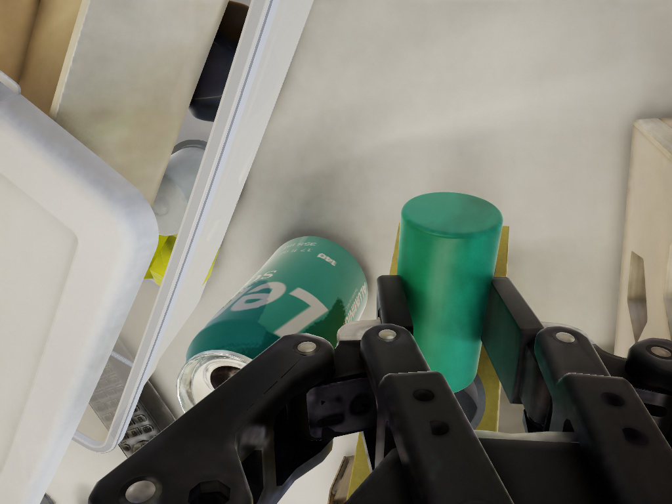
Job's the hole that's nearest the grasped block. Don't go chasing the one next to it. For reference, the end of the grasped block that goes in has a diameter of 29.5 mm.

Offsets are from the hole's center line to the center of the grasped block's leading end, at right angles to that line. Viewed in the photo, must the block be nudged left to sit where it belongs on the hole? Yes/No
Yes
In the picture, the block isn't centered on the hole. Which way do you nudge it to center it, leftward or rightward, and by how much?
Leftward, 2.0 mm
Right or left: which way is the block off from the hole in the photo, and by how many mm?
Right, 2.0 mm
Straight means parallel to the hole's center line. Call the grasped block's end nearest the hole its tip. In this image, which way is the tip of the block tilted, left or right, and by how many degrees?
Left, 15 degrees
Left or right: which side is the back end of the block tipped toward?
Right
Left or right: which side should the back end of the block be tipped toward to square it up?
Left
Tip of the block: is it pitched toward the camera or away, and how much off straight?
Toward, 24°
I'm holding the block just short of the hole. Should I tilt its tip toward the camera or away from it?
Away from the camera.
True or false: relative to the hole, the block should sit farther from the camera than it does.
False
